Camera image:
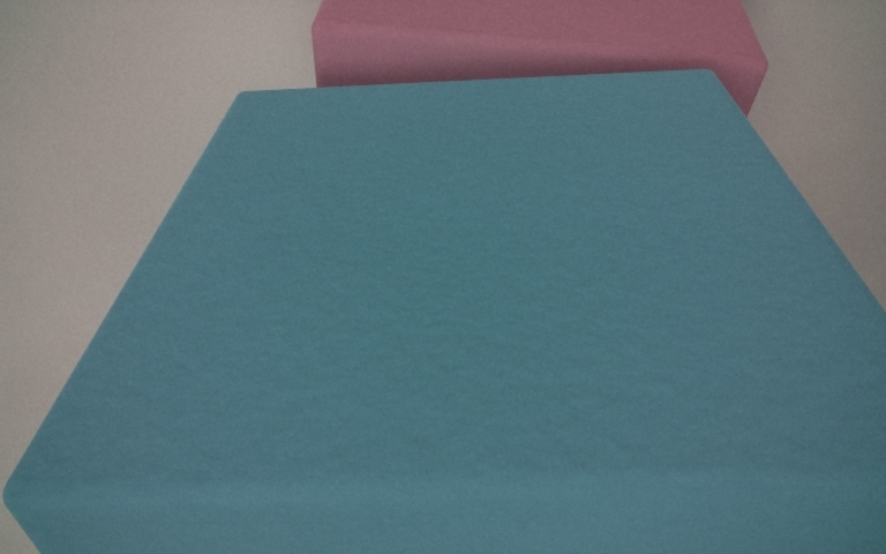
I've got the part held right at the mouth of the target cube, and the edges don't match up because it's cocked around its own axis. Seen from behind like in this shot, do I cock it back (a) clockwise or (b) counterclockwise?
a

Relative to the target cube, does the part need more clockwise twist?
Yes.

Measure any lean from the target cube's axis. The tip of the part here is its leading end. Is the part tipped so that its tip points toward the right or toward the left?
Its tip points toward the left.

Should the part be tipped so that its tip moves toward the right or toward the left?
Its tip should move toward the right.

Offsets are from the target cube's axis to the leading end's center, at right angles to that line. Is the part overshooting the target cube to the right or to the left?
left

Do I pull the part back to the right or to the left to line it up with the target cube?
right

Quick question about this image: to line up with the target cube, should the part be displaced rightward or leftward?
It should be displaced rightward.

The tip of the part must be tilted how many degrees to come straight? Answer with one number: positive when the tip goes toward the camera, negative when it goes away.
+9°
